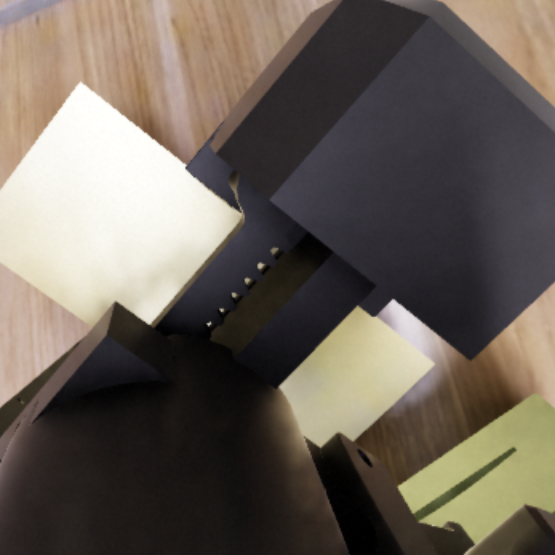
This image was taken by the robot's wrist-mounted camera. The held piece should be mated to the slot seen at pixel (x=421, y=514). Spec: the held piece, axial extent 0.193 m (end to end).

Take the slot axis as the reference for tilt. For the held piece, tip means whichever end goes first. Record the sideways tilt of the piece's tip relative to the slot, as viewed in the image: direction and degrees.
Right, 8.5°

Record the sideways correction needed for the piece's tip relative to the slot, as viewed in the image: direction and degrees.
Left, 8.5°

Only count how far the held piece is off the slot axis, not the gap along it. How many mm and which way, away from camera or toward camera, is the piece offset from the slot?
33.5 mm away from the camera.

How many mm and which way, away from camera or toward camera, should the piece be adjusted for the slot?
33.5 mm toward the camera.

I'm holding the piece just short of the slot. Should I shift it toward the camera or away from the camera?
I should shift it toward the camera.
